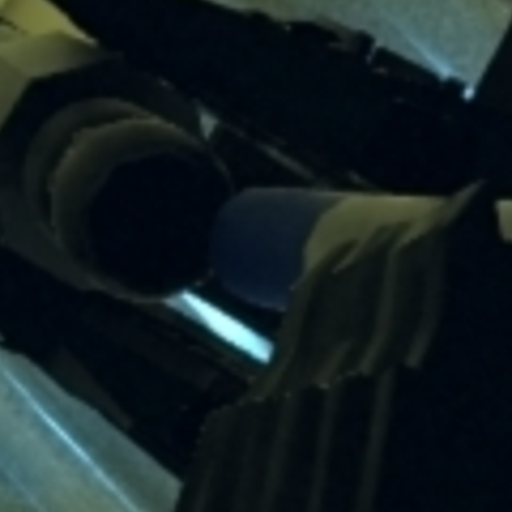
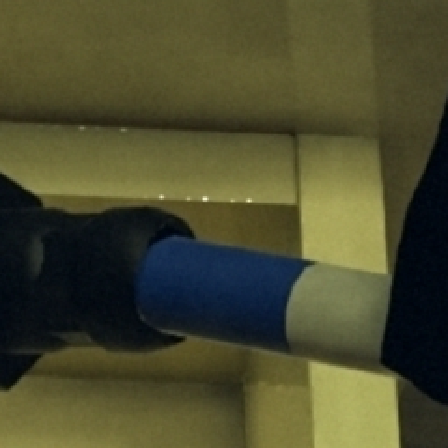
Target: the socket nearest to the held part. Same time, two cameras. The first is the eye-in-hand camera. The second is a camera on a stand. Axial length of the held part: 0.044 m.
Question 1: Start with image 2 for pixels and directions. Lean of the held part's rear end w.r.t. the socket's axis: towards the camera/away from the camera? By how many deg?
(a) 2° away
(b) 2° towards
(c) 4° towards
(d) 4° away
c

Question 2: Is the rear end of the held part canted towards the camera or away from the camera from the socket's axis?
Towards

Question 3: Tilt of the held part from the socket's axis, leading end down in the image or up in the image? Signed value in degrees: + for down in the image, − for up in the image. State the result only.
-9

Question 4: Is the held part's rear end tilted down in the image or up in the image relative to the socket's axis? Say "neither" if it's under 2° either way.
Down

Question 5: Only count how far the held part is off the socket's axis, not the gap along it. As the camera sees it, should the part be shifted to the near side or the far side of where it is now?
the far side

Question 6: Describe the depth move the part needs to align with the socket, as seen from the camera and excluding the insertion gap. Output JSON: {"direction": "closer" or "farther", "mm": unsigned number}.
{"direction": "farther", "mm": 7}

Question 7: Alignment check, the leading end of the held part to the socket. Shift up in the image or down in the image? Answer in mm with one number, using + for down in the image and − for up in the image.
0
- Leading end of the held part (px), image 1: (256, 243)
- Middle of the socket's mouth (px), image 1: (157, 220)
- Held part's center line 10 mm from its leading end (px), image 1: (316, 253)
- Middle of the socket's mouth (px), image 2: (173, 280)
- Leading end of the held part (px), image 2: (157, 281)
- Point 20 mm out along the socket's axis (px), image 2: (362, 279)
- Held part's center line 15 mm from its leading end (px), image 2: (293, 307)
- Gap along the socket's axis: 2 mm
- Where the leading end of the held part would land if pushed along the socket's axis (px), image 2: (135, 281)
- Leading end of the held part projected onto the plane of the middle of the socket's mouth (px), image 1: (246, 237)

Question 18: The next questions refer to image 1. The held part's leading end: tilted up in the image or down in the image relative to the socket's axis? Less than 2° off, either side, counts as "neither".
Down

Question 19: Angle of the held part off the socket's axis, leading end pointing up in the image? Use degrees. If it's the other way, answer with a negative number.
-8
